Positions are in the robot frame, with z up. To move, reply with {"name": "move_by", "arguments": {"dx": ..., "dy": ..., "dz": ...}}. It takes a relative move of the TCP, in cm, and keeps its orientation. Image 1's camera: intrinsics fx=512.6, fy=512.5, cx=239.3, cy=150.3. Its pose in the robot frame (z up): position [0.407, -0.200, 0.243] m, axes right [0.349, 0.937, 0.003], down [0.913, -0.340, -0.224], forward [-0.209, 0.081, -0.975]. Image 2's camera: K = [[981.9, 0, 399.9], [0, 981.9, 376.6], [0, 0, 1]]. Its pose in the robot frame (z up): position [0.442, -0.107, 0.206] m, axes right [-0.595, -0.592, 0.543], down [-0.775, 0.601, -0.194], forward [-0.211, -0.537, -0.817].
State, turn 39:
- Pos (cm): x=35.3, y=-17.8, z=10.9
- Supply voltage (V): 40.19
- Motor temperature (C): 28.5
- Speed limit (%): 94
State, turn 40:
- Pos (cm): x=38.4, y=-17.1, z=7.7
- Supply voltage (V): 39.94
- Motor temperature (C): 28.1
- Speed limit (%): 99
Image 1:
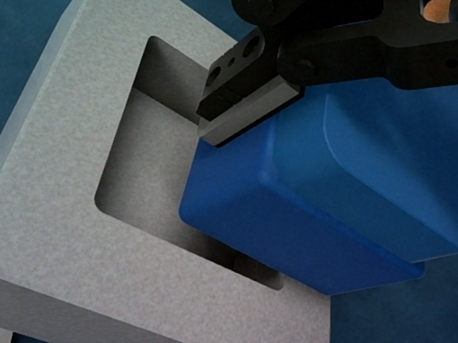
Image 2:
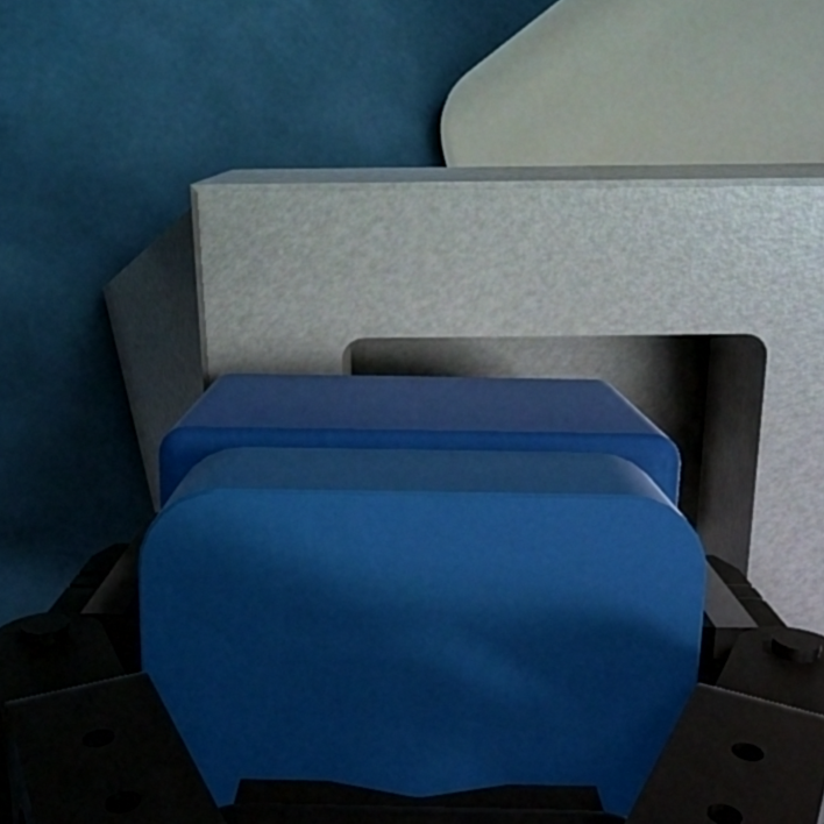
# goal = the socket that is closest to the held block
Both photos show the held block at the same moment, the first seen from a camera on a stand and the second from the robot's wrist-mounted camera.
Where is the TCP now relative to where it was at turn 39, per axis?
x=3.1, y=0.7, z=-3.2

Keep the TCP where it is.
{"name": "move_by", "arguments": {"dx": 0.0, "dy": 0.0, "dz": 0.0}}
